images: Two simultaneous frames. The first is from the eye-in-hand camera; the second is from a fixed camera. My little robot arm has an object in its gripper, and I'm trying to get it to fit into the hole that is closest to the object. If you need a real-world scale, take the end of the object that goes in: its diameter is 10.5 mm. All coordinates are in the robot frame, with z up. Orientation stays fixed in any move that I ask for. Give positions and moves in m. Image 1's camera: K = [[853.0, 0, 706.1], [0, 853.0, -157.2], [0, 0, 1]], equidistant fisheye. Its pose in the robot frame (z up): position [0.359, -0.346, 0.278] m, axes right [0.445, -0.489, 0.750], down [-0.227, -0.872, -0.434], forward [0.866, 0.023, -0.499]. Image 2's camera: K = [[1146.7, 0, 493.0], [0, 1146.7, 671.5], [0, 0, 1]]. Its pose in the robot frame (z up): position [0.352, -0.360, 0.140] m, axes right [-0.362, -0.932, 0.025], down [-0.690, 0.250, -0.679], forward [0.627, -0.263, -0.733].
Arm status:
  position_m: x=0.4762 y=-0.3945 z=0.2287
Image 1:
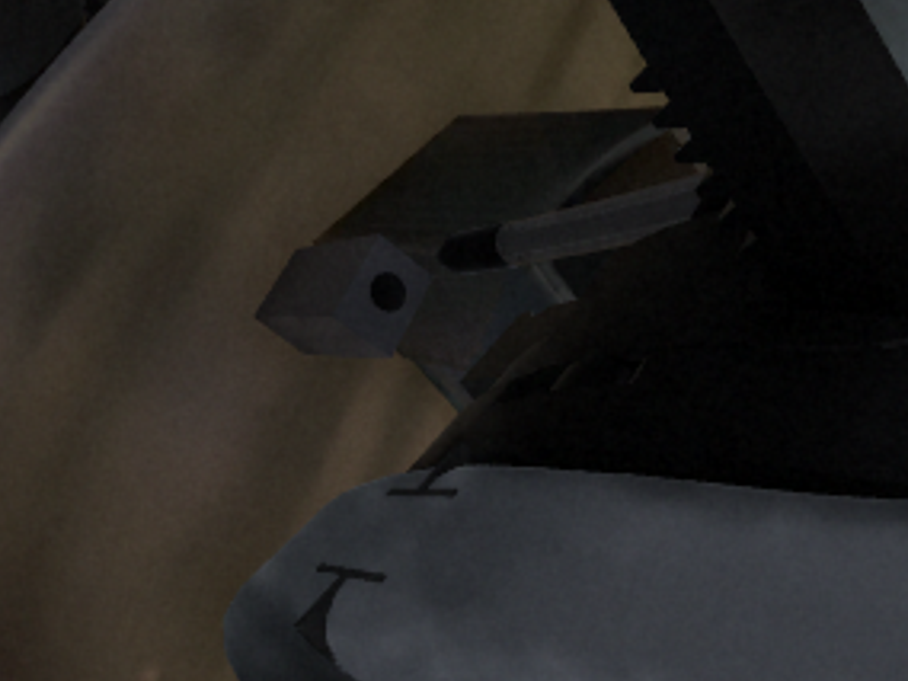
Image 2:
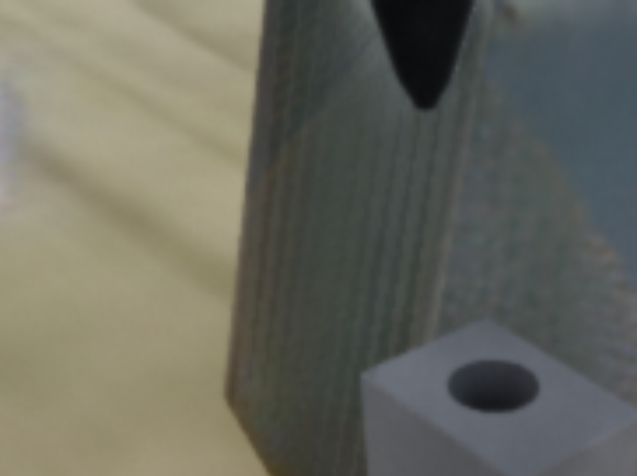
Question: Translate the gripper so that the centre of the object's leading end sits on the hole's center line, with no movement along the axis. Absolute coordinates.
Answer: x=0.4750 y=-0.4023 z=0.2287
